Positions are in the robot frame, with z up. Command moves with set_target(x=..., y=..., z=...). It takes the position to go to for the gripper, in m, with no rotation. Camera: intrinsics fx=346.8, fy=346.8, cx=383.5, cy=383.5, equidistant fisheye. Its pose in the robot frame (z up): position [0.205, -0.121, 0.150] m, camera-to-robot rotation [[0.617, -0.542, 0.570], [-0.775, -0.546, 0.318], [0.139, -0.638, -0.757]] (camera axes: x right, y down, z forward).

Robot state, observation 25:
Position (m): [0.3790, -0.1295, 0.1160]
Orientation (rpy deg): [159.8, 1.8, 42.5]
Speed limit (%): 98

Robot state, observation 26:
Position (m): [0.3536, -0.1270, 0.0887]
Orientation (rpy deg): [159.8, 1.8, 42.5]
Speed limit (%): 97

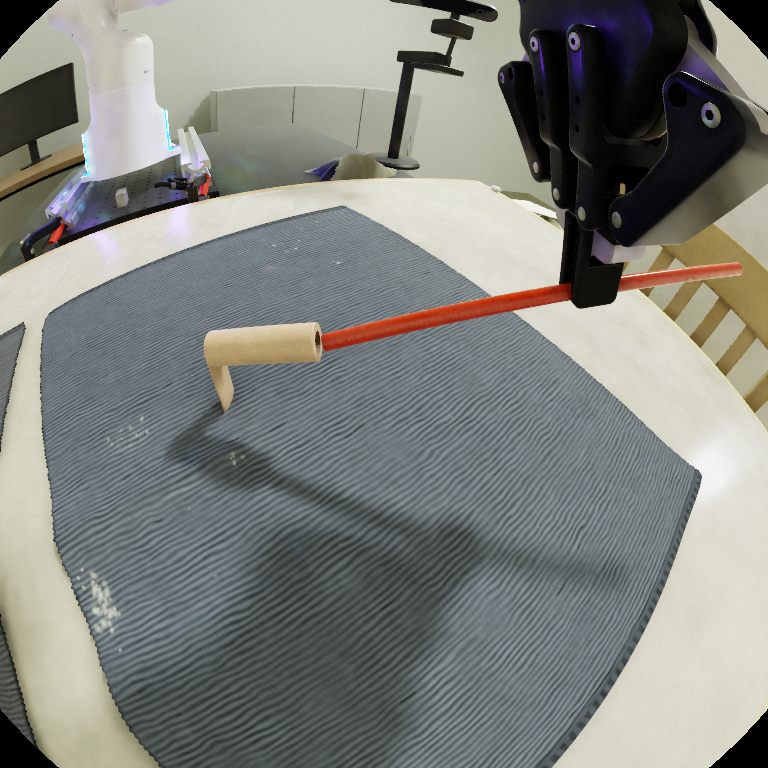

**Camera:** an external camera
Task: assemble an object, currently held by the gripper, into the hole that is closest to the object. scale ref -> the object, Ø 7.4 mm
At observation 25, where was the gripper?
[0.3790, -0.1295, 0.1160]
